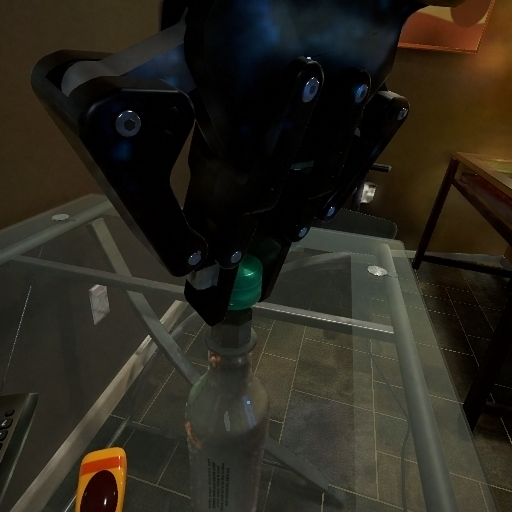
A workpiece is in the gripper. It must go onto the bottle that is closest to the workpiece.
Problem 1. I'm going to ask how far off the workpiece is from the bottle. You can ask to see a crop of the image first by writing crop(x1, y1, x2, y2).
crop(170, 270, 270, 370)
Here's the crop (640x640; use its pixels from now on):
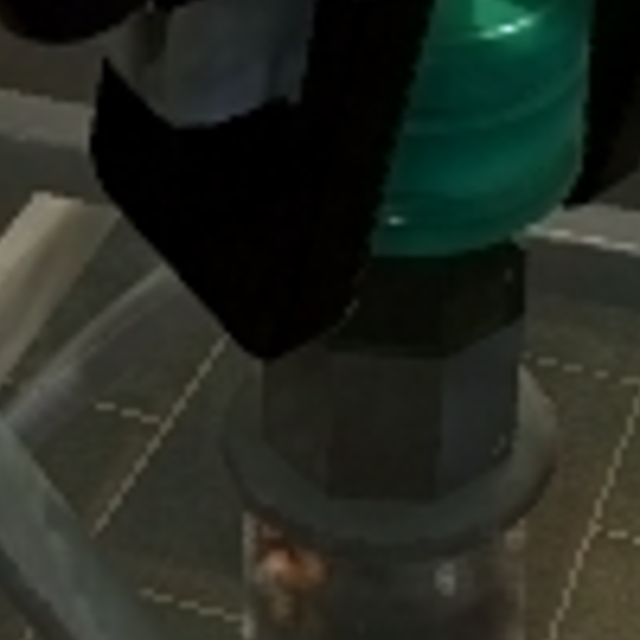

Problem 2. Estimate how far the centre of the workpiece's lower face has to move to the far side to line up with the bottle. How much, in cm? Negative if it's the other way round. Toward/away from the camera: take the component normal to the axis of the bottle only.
-0.17

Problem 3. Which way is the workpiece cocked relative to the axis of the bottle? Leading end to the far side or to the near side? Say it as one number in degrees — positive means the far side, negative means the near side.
0
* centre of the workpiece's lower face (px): (407, 154)
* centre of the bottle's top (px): (398, 274)
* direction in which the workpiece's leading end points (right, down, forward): [-0.07, 0.88, 0.46]
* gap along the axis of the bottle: 0.97 cm
